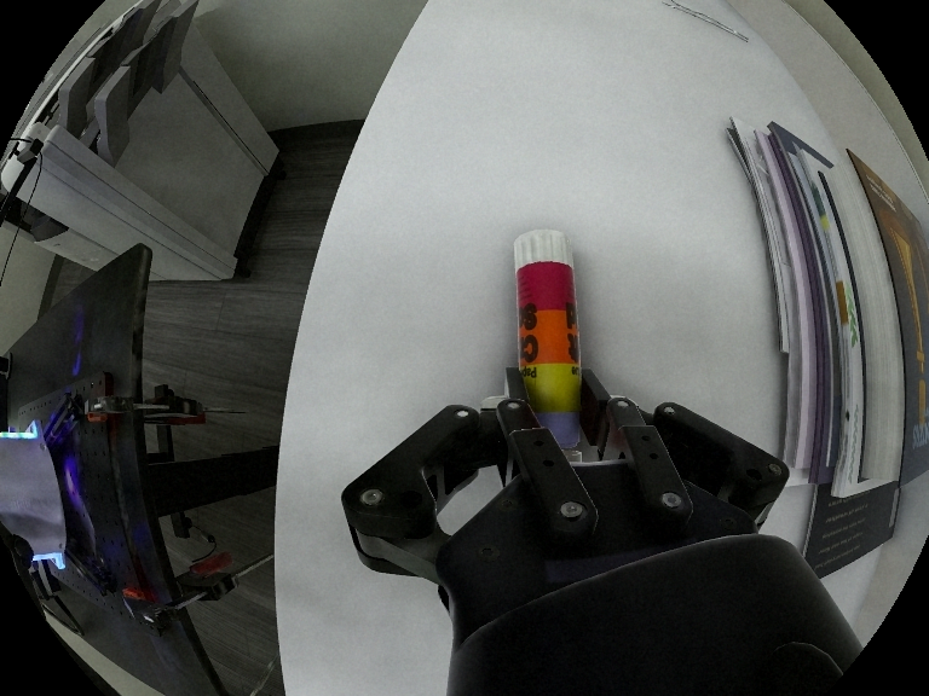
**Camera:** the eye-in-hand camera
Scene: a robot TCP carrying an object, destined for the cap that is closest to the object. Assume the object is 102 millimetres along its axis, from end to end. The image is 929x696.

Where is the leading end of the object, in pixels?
(550, 446)
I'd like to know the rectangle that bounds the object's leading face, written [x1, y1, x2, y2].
[524, 444, 577, 449]
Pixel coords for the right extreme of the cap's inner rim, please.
(579, 452)
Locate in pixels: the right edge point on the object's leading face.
(577, 445)
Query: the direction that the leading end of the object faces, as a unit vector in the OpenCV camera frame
[-0.01, 0.98, -0.19]
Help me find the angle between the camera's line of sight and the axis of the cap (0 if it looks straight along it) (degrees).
84
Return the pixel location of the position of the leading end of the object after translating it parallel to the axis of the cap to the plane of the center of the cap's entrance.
(550, 453)
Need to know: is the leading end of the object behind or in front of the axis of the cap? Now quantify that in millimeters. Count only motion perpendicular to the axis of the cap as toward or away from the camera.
Unclear from this view: probably between 7.0 mm in front and 15.0 mm behind. I'd look again from closer, or from another side.
